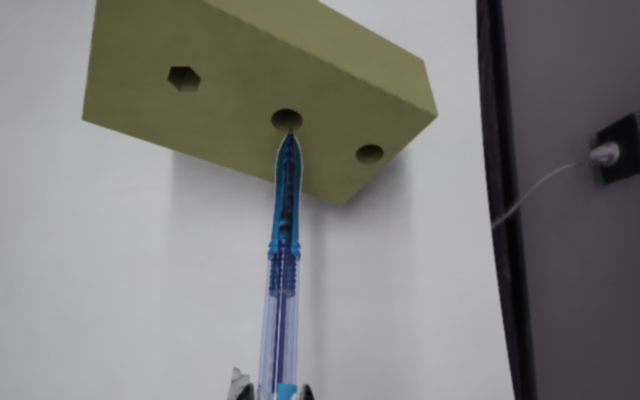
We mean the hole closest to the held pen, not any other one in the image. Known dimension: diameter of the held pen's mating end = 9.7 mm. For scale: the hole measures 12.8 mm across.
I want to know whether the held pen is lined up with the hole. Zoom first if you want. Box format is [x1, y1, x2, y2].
[250, 70, 360, 180]
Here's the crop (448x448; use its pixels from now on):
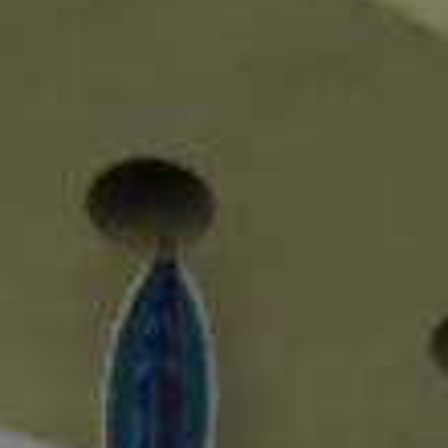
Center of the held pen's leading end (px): (167, 233)
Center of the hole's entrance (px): (150, 207)
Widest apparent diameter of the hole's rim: 128 px
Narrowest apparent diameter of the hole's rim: 95 px
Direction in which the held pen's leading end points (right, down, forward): [0.00, -0.82, 0.57]
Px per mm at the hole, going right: 10.1
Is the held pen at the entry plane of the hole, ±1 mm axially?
No
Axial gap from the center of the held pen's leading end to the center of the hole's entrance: 7.3 mm
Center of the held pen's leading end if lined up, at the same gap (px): (147, 259)
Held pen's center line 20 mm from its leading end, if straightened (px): (160, 392)
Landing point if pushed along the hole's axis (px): (169, 180)
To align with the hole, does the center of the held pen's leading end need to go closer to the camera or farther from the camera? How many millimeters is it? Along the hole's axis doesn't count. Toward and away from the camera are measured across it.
Farther, 3.7 mm
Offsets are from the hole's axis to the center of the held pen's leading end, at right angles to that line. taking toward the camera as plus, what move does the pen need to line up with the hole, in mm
-3.7 mm
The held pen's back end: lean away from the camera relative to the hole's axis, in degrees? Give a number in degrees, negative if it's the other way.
+1
